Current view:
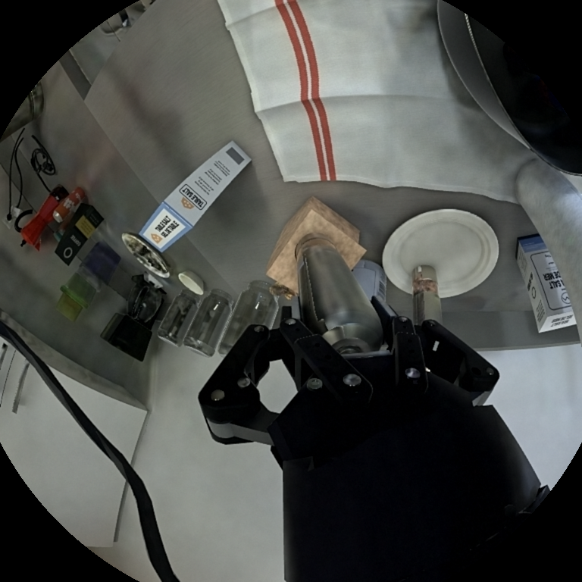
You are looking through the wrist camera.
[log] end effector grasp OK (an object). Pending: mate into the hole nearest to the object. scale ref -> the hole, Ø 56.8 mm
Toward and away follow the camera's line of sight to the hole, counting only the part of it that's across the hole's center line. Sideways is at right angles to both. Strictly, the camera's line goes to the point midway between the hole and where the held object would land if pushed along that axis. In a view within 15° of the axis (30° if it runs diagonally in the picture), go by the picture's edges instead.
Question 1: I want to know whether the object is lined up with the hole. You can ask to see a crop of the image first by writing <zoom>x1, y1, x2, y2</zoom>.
<zoom>290, 200, 420, 330</zoom>
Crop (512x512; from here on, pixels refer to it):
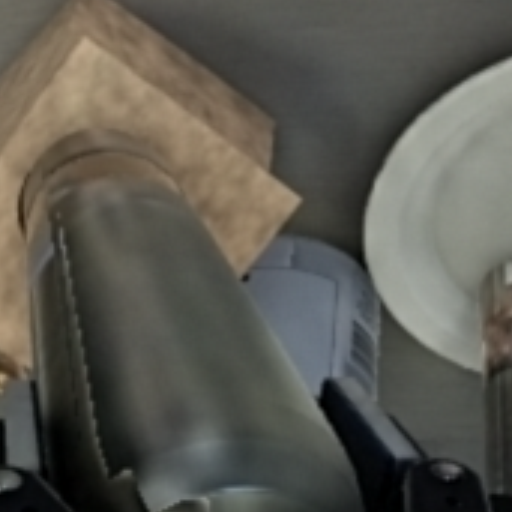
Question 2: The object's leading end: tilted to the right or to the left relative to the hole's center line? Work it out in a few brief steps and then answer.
Leading end at [98, 200]
50 mm back along its center line: [114, 247]
If it were straight, that would be at [126, 244]
The difference has a component of 11.7 px to the left
At about 3.28 px/mm, that's 11.7 / 3.28 = 3.6 mm
Its tail end leans asin(3.6 / 50) = 4° that way, so its leading end points to the right
So: Right
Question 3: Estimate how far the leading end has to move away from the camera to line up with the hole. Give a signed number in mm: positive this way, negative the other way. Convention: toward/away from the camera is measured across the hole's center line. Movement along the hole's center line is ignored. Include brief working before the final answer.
Leading end at [98, 200], hole at [96, 210]
Gap along the axis ≈ 2.1 mm
Pushed straight in, it lands at [97, 199]
Its miss has a component of 8.7 px nearer to the camera
Scale that way ≈ 2.64 px/mm
Offset = 8.7 / 2.64 = 3.3 mm
So: 3.3
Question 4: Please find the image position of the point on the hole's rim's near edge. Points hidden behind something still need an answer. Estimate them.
[55, 144]
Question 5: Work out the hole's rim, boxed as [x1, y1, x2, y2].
[17, 132, 173, 284]
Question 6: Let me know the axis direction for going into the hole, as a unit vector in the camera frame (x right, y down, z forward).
[-0.07, -0.43, 0.90]
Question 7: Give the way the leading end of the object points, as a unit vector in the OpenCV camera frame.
[0.00, -0.45, 0.89]
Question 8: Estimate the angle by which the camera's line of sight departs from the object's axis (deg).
17
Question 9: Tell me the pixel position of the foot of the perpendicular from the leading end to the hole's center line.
[97, 211]
